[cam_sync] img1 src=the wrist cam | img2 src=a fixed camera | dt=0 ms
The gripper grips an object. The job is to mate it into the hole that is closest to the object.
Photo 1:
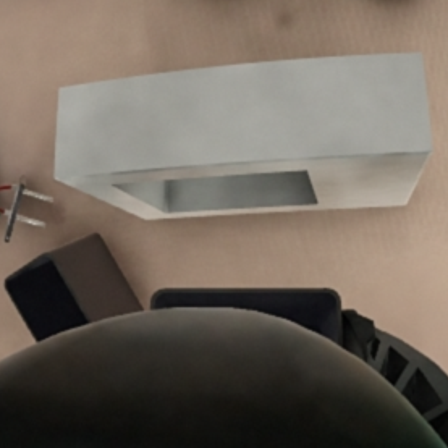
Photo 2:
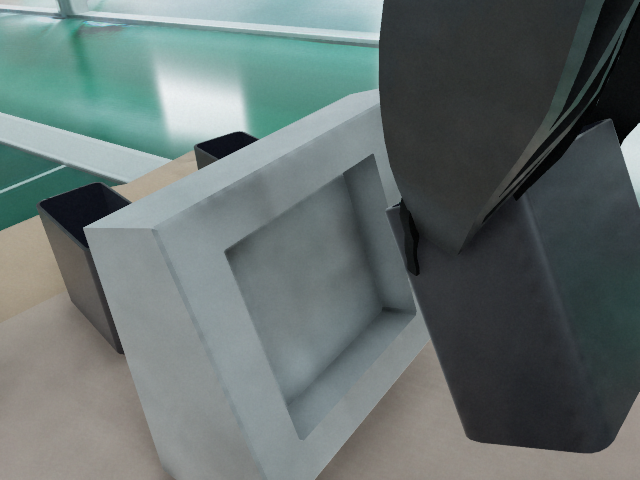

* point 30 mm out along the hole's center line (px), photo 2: x=438, y=298
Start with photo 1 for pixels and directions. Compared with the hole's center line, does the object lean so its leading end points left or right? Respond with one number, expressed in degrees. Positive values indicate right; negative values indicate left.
2
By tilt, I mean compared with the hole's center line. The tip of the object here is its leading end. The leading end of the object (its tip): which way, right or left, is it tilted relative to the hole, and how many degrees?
Right, 2°
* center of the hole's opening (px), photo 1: x=224, y=194
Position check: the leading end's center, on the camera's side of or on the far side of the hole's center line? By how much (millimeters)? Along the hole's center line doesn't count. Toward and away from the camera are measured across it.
3 mm to the camera's side
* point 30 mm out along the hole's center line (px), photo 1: x=226, y=283
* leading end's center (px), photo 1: x=247, y=307
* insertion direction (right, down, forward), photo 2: [-0.74, -0.02, 0.67]
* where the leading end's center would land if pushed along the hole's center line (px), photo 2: x=353, y=270
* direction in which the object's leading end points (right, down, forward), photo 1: [0.00, -0.95, 0.32]
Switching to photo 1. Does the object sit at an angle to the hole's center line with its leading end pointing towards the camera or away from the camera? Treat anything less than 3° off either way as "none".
away
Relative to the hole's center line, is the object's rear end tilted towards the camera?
yes
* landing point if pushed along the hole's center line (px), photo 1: x=244, y=192
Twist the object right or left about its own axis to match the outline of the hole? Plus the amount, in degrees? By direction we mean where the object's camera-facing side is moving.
9° left
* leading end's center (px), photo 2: x=482, y=279
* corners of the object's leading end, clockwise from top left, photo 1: x=154, y=288, x=337, y=287, x=321, y=321, x=178, y=322
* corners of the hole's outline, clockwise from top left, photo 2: x=223, y=250, x=373, y=152, x=417, y=313, x=300, y=443
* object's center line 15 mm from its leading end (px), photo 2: x=545, y=270
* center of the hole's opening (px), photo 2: x=339, y=288
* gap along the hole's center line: 38 mm
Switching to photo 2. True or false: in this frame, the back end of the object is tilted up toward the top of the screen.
True
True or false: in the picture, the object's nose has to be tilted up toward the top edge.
True
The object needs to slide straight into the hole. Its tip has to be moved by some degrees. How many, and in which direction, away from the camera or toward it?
7 degrees, toward the camera.
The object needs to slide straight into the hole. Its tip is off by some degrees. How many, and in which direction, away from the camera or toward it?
7 degrees, away from the camera.
